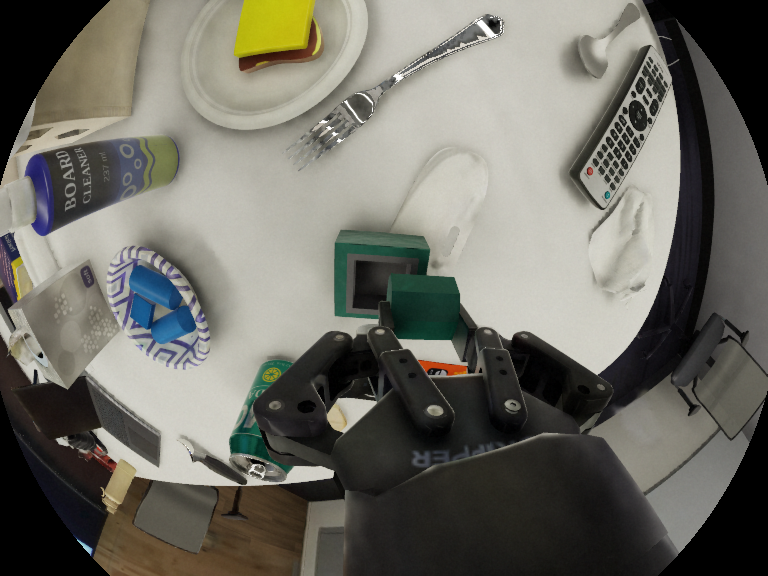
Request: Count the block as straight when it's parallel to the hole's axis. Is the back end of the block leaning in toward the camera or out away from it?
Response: away

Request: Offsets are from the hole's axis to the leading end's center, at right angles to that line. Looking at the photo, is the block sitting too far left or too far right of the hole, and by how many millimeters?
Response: Too far right, 25 mm

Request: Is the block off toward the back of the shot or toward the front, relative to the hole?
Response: Toward the front

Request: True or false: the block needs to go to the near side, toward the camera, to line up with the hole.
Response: False
